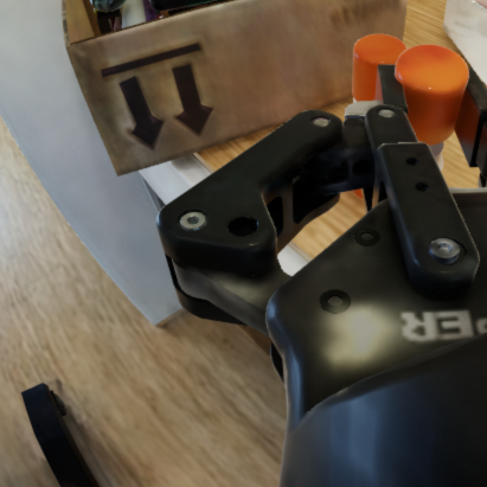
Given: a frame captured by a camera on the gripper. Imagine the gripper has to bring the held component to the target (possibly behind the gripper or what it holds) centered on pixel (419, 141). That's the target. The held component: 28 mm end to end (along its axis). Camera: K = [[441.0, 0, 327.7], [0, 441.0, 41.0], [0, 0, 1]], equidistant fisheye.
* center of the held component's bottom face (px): [422, 119]
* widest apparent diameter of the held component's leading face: 68 px
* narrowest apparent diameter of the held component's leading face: 50 px
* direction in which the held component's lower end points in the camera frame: [0.00, 0.79, 0.62]
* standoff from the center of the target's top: 17 mm
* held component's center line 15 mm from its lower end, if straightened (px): [427, 89]
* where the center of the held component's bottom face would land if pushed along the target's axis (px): [416, 149]
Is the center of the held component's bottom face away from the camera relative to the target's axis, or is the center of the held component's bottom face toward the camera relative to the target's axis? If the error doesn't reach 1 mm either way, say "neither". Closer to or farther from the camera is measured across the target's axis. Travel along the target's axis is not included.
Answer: toward
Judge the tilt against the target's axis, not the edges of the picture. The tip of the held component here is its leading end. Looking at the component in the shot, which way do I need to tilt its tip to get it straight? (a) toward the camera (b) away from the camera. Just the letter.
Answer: a
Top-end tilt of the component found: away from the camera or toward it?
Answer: The top end is tilted 4.2° toward the camera.
